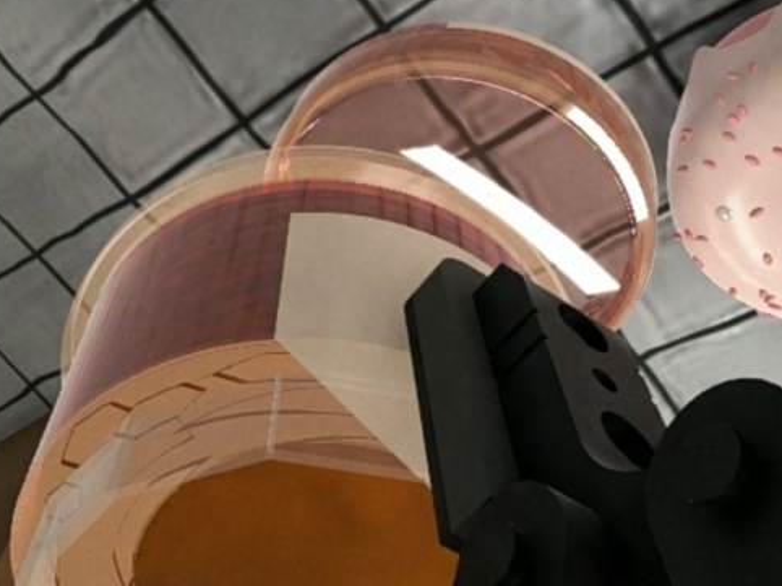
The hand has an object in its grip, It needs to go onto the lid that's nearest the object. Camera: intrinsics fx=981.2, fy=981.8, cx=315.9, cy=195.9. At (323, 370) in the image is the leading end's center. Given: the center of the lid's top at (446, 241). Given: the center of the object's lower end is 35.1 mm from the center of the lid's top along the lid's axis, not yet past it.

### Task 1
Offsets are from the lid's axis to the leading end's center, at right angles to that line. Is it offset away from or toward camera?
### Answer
Away
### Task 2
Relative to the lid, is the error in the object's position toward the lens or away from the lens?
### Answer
Away from the lens
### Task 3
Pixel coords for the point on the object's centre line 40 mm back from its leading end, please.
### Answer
(312, 556)
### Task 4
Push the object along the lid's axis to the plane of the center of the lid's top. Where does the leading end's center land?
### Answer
(370, 250)
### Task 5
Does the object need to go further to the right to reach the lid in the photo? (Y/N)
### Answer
Y
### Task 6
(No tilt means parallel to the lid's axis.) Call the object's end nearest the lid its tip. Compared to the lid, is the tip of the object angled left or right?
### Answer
Left.
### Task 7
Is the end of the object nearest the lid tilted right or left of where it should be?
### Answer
left
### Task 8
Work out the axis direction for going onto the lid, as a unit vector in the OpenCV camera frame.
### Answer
[0.27, -0.52, 0.81]
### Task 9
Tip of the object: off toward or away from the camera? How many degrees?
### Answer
Away, 9°
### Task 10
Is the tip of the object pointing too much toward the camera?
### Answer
No
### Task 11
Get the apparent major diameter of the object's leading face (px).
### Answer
502 px
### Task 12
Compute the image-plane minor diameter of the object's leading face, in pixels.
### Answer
409 px
